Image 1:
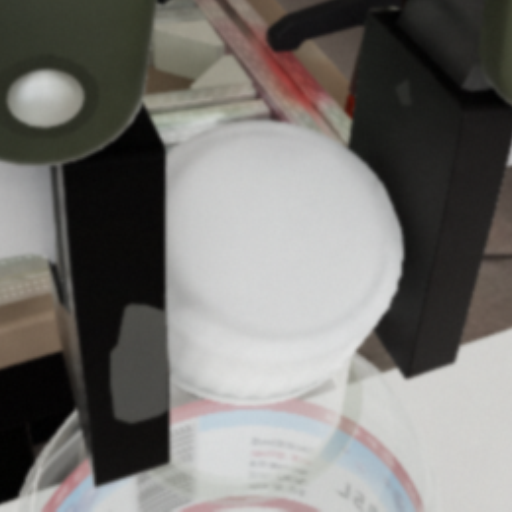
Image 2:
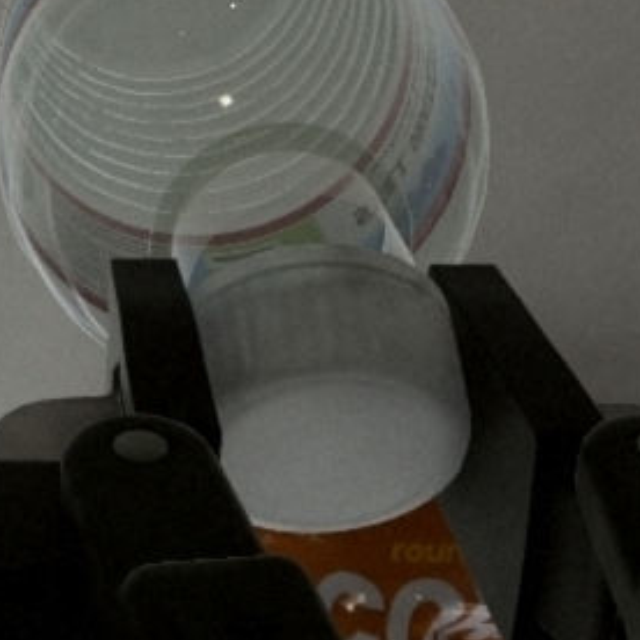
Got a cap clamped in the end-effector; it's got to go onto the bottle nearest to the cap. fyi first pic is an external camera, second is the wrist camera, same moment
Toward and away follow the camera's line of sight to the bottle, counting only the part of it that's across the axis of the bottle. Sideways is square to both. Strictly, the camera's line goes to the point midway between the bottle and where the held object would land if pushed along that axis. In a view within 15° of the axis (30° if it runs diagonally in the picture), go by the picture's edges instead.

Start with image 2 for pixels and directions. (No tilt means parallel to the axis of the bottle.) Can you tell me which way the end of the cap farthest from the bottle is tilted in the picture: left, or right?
Left
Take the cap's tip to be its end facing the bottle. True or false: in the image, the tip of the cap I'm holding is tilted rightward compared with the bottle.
True
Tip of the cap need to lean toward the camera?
No
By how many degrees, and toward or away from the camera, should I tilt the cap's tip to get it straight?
23 degrees, away from the camera.
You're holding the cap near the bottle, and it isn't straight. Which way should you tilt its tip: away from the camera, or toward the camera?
away
